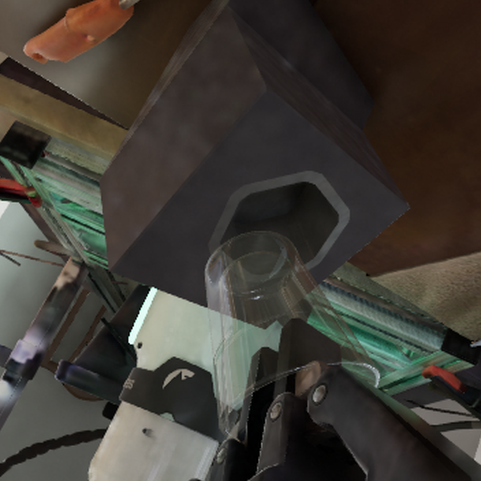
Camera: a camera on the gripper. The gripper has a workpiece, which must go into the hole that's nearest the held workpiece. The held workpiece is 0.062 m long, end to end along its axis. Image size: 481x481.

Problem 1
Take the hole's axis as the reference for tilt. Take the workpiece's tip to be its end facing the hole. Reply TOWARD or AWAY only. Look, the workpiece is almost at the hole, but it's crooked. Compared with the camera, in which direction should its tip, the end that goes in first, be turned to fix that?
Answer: AWAY

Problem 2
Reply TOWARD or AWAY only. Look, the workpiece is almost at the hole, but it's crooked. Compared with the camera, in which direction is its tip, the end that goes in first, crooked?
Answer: TOWARD

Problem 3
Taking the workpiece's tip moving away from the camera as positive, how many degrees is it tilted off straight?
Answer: -4°

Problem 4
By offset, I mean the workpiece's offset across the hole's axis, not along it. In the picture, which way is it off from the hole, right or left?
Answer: left

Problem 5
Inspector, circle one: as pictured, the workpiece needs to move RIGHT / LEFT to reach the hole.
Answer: Right

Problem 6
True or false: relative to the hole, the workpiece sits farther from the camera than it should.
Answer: True

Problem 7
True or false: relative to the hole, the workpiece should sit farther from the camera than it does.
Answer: False

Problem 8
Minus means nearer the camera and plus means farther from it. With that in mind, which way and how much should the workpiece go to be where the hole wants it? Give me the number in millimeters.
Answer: -6 mm
